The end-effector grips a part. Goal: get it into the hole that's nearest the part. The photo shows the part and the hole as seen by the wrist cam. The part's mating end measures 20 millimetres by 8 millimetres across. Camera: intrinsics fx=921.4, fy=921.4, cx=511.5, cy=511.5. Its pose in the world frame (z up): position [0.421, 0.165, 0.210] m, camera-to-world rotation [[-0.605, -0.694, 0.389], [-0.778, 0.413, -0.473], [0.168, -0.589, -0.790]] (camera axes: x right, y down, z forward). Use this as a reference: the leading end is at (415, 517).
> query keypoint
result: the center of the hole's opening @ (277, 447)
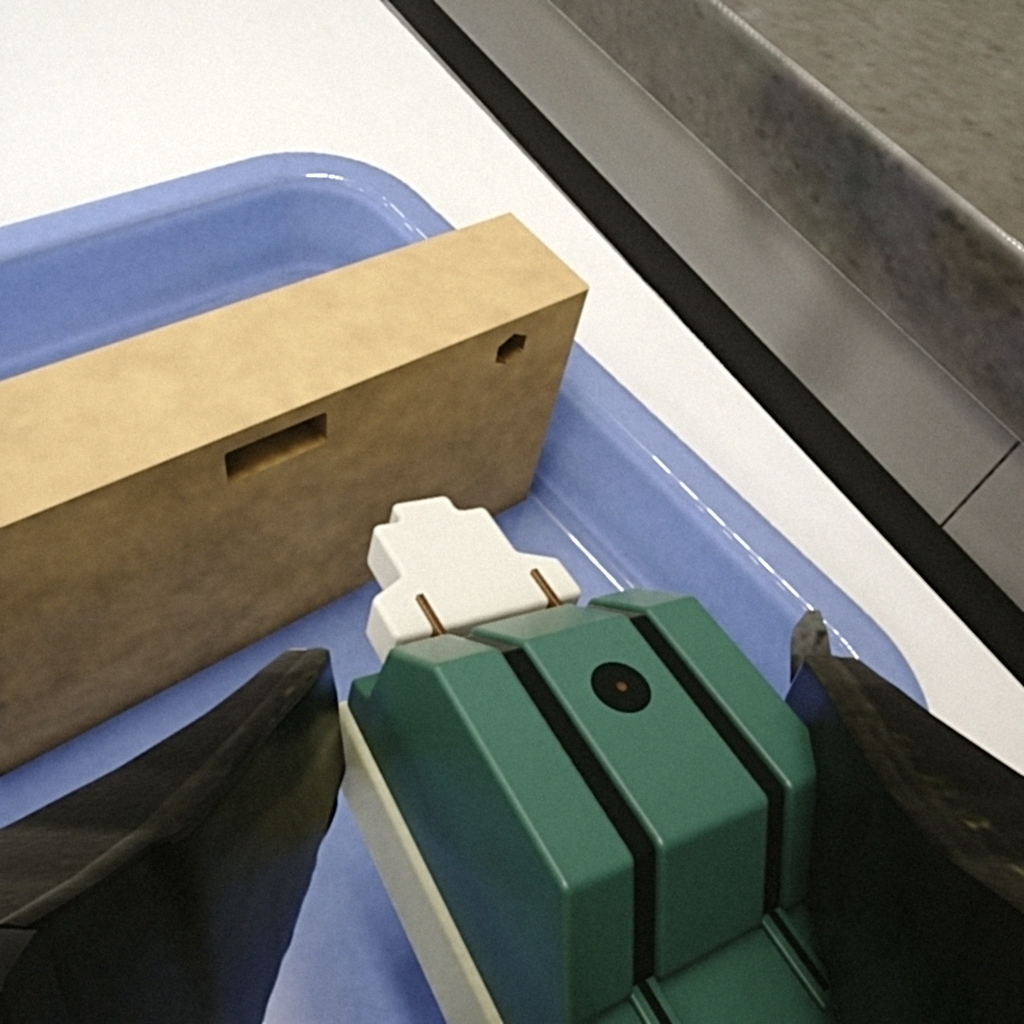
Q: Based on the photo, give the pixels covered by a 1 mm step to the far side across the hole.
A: 3.1
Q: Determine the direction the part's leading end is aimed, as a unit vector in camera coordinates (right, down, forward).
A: [-0.48, -0.65, 0.59]
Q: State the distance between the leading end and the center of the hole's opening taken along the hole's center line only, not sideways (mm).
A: 35.2
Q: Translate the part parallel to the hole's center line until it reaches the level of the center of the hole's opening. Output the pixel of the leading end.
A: (304, 379)
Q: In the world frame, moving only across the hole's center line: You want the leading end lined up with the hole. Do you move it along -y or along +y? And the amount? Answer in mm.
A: 5.8 mm +y
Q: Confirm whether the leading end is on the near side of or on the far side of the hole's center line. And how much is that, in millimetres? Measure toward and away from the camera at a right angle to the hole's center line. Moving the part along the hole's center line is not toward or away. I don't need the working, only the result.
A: 12.0 mm to the near side
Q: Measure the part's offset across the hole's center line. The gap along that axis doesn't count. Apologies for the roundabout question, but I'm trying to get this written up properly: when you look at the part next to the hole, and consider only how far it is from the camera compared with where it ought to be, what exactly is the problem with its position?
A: It's too close to the camera
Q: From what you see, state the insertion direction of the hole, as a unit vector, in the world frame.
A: [1.00, 0.00, 0.00]
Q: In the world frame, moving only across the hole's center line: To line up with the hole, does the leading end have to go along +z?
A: No
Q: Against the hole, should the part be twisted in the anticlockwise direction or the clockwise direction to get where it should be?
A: anticlockwise
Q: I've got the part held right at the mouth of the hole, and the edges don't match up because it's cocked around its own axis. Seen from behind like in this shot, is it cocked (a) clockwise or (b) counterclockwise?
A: a
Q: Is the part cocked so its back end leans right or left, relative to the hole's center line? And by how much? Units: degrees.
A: 5 degrees left
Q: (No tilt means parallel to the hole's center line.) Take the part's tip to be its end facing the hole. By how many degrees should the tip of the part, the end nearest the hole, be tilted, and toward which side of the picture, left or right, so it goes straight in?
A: 5° to the left
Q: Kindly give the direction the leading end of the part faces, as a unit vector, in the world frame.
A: [0.97, -0.17, -0.17]
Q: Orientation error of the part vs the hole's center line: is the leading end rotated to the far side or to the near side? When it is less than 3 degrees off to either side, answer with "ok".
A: Far side
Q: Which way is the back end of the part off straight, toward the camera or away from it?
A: Toward the camera, by 13°.
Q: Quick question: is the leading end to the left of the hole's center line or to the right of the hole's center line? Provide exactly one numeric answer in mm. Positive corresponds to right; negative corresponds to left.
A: 11.4
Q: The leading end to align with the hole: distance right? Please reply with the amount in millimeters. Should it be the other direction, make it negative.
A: -11.4
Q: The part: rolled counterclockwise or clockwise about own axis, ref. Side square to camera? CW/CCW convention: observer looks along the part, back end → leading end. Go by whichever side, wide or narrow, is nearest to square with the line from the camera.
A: Clockwise
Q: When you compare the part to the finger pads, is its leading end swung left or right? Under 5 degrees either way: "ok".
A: Left
